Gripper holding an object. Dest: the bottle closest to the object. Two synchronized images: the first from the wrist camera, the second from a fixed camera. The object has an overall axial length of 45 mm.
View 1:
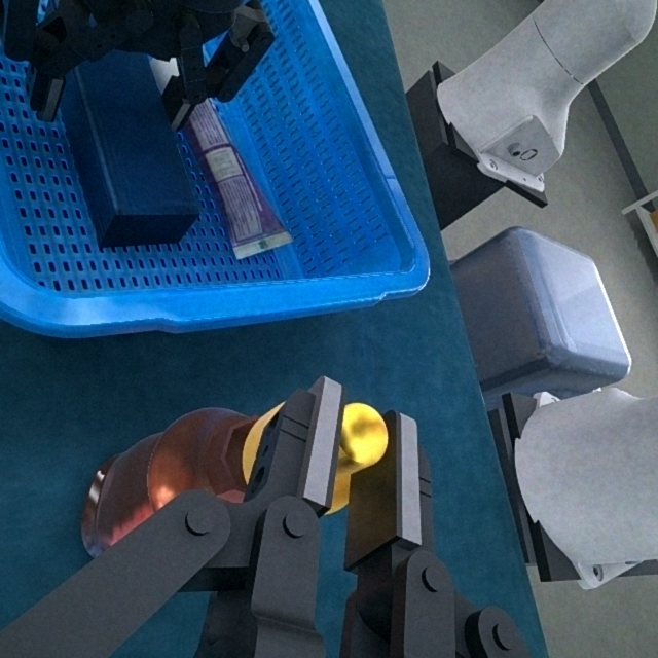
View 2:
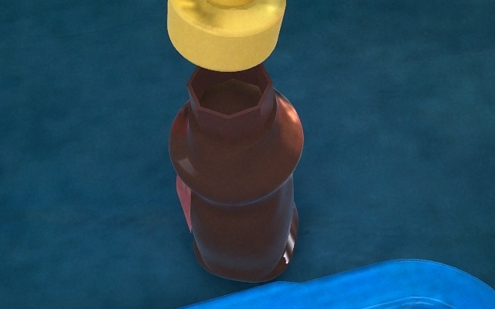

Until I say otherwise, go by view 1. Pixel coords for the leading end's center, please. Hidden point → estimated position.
x=293, y=461
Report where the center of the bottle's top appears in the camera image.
x=259, y=457
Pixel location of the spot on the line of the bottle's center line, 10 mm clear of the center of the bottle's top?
x=273, y=450
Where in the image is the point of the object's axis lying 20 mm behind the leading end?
x=320, y=450
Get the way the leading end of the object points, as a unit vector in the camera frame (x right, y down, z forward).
[-0.45, 0.37, 0.81]
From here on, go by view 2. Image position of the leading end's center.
x=222, y=32
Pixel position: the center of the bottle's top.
x=229, y=82
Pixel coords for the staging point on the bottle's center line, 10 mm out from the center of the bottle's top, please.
x=227, y=64
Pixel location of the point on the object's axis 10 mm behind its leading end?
x=225, y=9
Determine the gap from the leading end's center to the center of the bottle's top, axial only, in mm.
19.4
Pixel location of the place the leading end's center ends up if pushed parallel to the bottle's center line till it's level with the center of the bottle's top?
x=227, y=70
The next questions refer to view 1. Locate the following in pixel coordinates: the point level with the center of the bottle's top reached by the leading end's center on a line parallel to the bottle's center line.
x=263, y=473
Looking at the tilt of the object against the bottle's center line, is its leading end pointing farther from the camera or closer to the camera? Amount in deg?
10 degrees farther
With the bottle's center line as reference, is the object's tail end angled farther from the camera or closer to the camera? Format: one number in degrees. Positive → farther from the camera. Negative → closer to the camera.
-10
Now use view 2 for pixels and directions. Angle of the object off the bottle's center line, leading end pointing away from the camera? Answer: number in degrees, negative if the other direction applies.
-1
